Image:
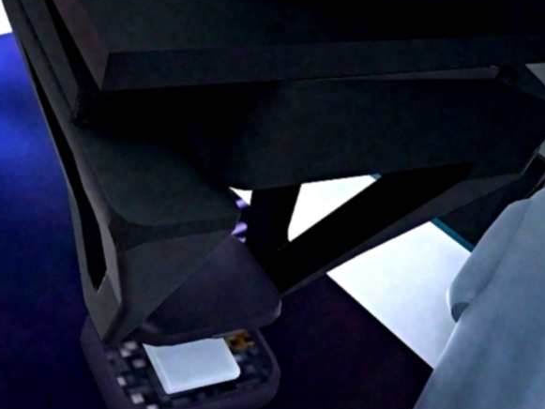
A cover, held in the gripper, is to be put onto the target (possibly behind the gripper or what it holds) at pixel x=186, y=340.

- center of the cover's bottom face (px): (185, 287)
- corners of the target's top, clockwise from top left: (131, 311), (203, 297), (244, 371), (168, 388)
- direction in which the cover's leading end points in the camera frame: [-0.18, 0.77, 0.61]
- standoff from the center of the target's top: 9.8 mm
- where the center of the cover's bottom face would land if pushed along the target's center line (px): (177, 313)
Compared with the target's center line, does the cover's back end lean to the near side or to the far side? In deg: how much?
far side, 5 degrees
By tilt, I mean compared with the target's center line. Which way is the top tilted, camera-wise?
Away from the camera.
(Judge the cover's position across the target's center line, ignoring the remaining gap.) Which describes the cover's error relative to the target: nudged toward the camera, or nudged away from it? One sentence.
It's nudged away from the camera.
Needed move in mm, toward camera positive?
7.6 mm
